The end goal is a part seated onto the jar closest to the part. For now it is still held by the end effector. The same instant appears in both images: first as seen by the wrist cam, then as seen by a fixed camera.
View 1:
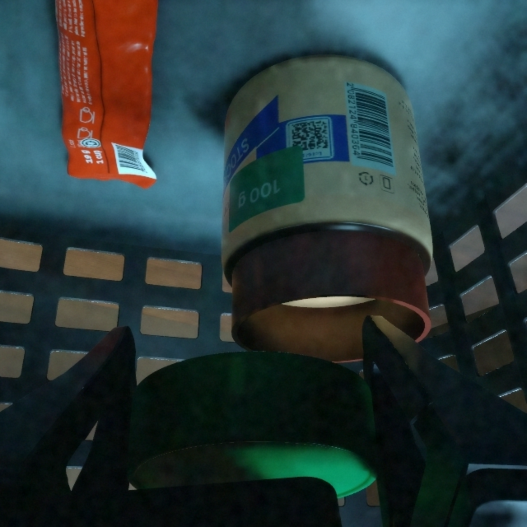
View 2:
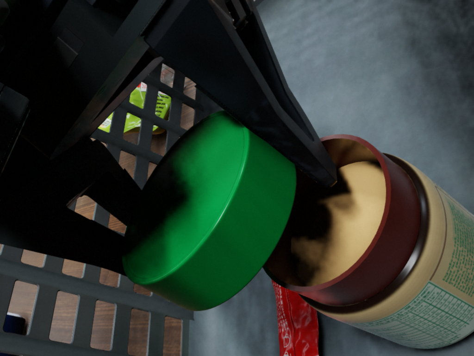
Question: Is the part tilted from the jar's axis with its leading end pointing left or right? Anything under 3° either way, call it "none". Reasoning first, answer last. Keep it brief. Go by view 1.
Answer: Leading end at x=252, y=403
20 mm back along its center line: x=253, y=476
If it were straight, that would be at x=252, y=478
The difference has a component of 1.7 px right
At about 3.8 px/mm, that's 1.7 / 3.8 = 0.4 mm
Its tail end leans asin(0.4 / 20) = 1° that way, so its leading end points left
So: none
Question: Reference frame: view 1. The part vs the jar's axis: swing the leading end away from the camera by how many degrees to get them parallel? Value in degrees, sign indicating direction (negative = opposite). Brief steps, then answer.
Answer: If it were straight, the part would be seen about 76° from end-on
It's seen about 68° from end-on
Its tail end leans 76 - 68 = 8° toward the camera, so its leading end points away from the camera
So: -8
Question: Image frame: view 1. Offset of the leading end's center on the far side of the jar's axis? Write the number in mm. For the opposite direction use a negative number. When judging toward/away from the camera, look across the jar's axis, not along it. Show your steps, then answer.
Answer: View 1: leading end at x=252, y=403, jar at x=329, y=333
View 2: leading end at x=226, y=220, jar at x=314, y=208
Let g be the gap along the axis, d the offset away from view 1's camera, and s the offset to the right in view 1
s ≈ -22.9 mm
In view 1 it looks 18.3 mm out along the axis: 0.94 g + 0.34 d + 0.02 s = 18.3
In view 2 it looks 24.5 mm out along the axis: 0.71 g - 0.65 d - 0.29 s = 24.5
Solving: g = 21.4 mm, d = -4.1 mm
So: -4.1
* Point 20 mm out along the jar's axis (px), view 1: x=333, y=400
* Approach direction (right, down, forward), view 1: [0.00, -0.89, 0.45]
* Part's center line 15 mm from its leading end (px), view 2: x=193, y=199
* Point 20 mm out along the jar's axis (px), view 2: x=277, y=186
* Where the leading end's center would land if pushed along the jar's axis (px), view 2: x=267, y=239
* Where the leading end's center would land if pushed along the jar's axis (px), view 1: x=252, y=330
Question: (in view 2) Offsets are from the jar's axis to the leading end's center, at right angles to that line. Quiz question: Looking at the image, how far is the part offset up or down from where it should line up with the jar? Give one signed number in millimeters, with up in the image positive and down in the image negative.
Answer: -18.2 mm
